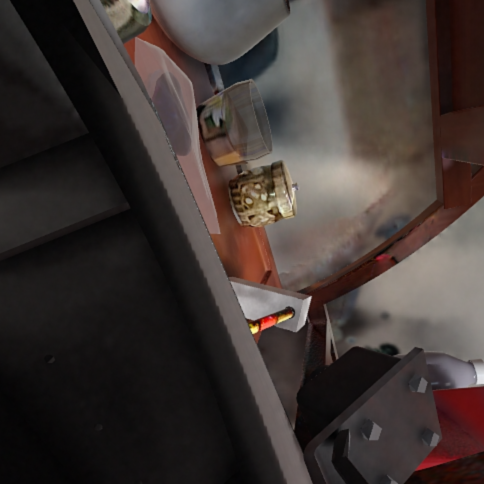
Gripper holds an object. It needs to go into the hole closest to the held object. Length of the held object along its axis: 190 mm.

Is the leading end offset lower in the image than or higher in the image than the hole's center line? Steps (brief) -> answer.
Leading end at (289, 312), hole at (288, 312)
Gap along the axis ≈ 15.7 mm
Pushed straight in, it lands at (294, 309)
Its miss has a component of 2.9 px toward the top of the picture
Scale that way ≈ 1.35 px/mm
Offset = 2.9 / 1.35 = 2.1 mm
Final answer: Higher
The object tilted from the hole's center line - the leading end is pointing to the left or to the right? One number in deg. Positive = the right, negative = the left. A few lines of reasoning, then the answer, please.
Leading end at (289, 312)
30 mm back along its center line: (263, 323)
If it were straight, that would be at (279, 318)
The difference has a component of 16.8 px to the left
At about 1.6 px/mm, that's 16.8 / 1.6 = 10.5 mm
Its rear end leans asin(10.5 / 30) = 20° that way, so its leading end points to the right
Final answer: 20
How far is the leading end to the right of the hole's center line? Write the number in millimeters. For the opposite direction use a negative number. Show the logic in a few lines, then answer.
Leading end at (289, 312), hole at (288, 312)
Gap along the axis ≈ 15.7 mm
Pushed straight in, it lands at (294, 309)
Its miss has a component of 5.0 px to the right
Scale that way ≈ 1.34 px/mm
Offset = 5.0 / 1.34 = 3.7 mm
Final answer: 3.7
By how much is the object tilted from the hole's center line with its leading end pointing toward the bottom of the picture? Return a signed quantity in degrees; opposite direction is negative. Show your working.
Leading end at (289, 312)
30 mm back along its center line: (263, 323)
If it were straight, that would be at (279, 318)
The difference has a component of 6.3 px toward the bottom of the picture
At about 1.64 px/mm, that's 6.3 / 1.64 = 3.8 mm
Its rear end leans asin(3.8 / 30) = 7° that way, so its leading end points toward the top of the picture
Final answer: -7
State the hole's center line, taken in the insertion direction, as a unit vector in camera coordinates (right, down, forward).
[0.30, -0.11, 0.95]
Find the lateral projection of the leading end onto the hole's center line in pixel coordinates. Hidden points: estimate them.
(284, 315)
